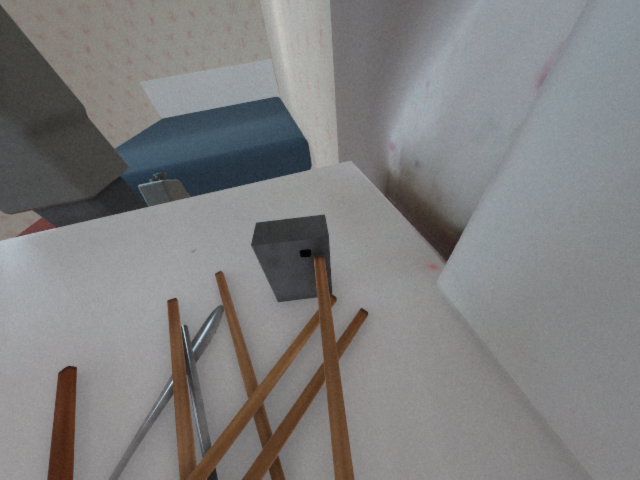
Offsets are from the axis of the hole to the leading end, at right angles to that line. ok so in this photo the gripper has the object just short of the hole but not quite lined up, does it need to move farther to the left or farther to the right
farther to the left
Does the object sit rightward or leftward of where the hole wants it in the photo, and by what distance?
Rightward, 9 mm
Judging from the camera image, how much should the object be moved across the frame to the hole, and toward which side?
9 mm toward the left
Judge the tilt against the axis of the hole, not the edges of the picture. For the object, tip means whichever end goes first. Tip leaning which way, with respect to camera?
Toward the camera.
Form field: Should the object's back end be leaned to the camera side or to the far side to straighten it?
The back end should be leaned 9° to the camera side.
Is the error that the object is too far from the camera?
Yes
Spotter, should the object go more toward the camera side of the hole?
Yes
